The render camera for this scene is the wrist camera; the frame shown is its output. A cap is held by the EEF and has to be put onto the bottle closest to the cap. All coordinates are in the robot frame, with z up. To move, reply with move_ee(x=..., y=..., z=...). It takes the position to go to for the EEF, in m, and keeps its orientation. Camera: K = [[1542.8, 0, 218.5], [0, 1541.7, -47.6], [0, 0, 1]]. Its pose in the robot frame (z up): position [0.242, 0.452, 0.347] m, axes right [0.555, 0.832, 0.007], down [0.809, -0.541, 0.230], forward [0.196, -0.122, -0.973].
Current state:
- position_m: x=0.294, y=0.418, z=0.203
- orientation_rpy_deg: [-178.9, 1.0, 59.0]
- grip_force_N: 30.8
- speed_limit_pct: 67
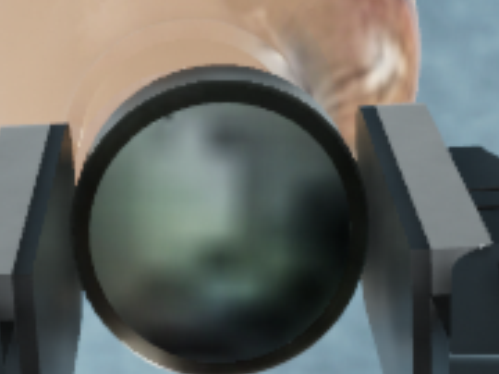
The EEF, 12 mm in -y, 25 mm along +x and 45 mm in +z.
move_ee(x=0.319, y=0.406, z=0.248)

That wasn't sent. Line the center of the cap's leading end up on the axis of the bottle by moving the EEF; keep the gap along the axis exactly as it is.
move_ee(x=0.293, y=0.415, z=0.203)
